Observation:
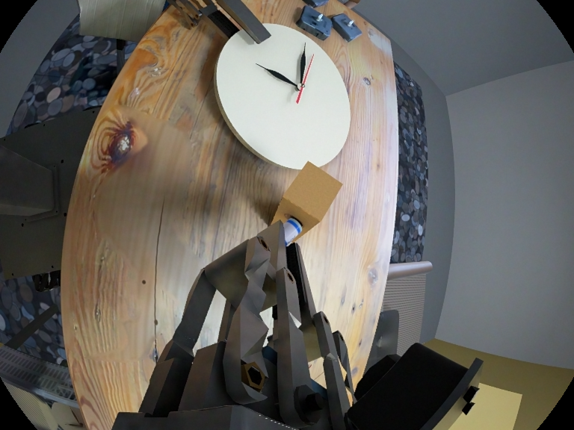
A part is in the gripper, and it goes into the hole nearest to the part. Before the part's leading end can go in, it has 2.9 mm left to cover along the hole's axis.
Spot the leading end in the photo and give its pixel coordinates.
(295, 224)

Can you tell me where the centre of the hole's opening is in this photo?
(294, 220)

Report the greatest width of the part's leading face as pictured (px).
17

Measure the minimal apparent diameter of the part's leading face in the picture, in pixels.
7

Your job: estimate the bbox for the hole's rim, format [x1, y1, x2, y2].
[285, 214, 302, 226]

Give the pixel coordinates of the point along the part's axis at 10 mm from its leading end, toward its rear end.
(287, 232)

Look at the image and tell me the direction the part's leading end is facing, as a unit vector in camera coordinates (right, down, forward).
[0.67, -0.62, 0.41]

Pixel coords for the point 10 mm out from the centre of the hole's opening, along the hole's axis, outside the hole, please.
(287, 230)

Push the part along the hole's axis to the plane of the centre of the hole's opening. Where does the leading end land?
(297, 221)

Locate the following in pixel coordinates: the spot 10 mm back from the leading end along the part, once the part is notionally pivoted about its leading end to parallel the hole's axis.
(289, 234)

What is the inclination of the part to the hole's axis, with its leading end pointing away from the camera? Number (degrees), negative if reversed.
7.3

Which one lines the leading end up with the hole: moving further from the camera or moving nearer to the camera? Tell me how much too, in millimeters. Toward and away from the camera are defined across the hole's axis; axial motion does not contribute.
Can't tell exactly from this view: somewhere between 5.0 mm nearer and 6.0 mm further. I'd look again from closer, or from another side.

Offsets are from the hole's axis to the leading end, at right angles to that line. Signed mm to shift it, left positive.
2.9 mm

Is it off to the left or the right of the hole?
right
